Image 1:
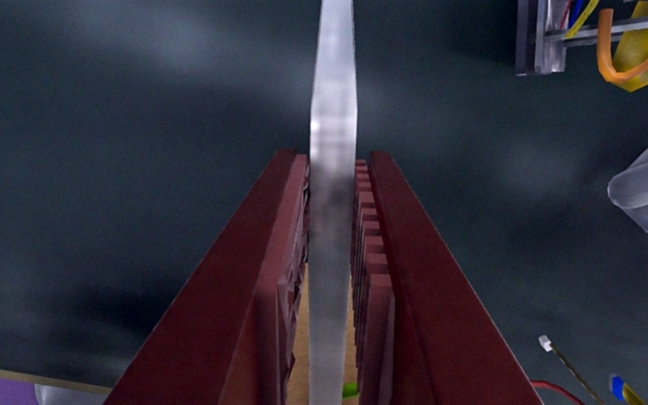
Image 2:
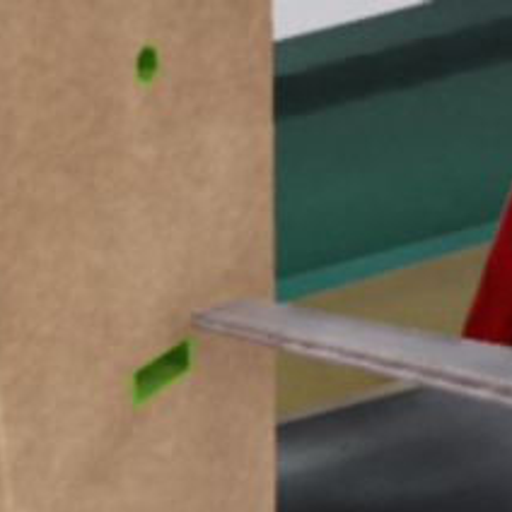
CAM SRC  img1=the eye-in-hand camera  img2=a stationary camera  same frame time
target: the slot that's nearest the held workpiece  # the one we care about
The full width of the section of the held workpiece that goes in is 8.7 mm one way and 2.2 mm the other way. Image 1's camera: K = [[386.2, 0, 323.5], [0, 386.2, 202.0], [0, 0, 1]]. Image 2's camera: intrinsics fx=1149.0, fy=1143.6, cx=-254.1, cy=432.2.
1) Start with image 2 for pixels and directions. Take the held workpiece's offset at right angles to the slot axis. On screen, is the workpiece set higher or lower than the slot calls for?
higher

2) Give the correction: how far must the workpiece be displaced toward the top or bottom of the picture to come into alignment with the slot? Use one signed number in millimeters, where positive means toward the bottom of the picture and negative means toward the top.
+7.3 mm

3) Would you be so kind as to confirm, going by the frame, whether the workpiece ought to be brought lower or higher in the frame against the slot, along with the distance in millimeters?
Lower, 7.3 mm

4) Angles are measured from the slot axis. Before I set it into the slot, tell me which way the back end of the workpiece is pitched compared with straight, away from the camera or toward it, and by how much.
Toward the camera by 10°

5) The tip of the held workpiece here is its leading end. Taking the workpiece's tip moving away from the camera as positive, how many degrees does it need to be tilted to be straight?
-10°

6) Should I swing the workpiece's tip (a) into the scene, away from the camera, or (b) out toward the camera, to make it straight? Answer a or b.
b

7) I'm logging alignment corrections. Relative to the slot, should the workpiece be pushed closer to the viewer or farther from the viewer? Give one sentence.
It should be pushed closer to the viewer.

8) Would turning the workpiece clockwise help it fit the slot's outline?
No.

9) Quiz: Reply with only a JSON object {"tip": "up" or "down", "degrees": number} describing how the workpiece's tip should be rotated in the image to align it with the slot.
{"tip": "down", "degrees": 4}
